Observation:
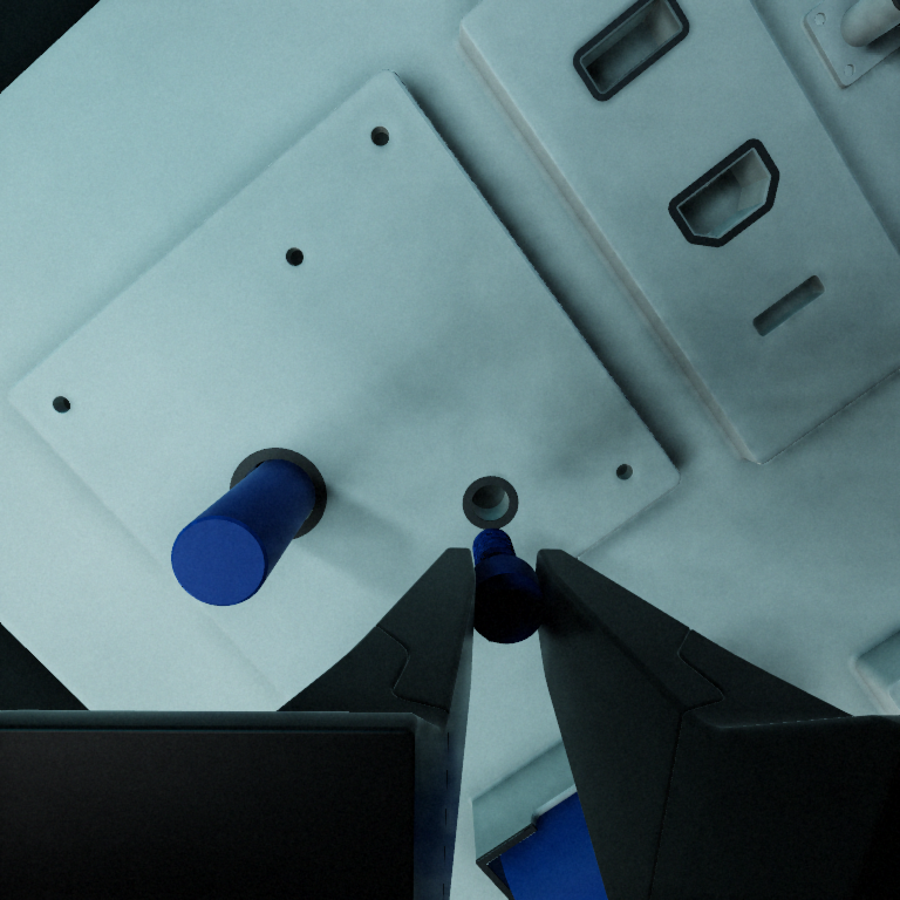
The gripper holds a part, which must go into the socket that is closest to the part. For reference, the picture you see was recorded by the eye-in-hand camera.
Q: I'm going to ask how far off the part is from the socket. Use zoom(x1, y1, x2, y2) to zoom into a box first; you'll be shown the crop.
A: zoom(360, 460, 540, 640)
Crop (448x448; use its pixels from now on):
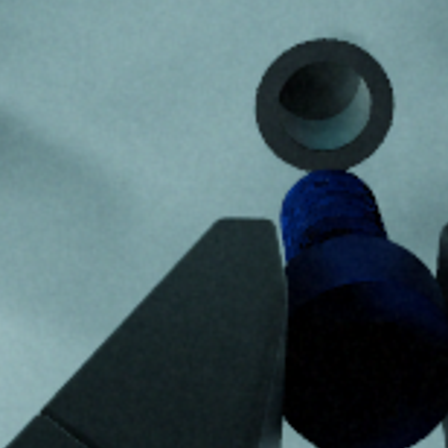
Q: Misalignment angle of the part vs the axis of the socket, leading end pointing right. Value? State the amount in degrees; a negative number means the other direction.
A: -0.1
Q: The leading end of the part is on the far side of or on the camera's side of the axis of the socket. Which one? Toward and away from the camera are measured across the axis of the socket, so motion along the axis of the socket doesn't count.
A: Far side
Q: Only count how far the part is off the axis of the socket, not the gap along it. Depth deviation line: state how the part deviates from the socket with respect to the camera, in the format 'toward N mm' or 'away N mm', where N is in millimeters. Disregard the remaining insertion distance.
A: away 3.1 mm
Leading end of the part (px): (328, 212)
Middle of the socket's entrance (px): (324, 106)
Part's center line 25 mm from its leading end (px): (361, 348)
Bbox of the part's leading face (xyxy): [279, 166, 376, 258]
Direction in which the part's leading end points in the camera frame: [-0.02, -0.21, 0.98]
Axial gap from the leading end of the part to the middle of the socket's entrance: 18.2 mm
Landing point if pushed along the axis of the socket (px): (311, 143)
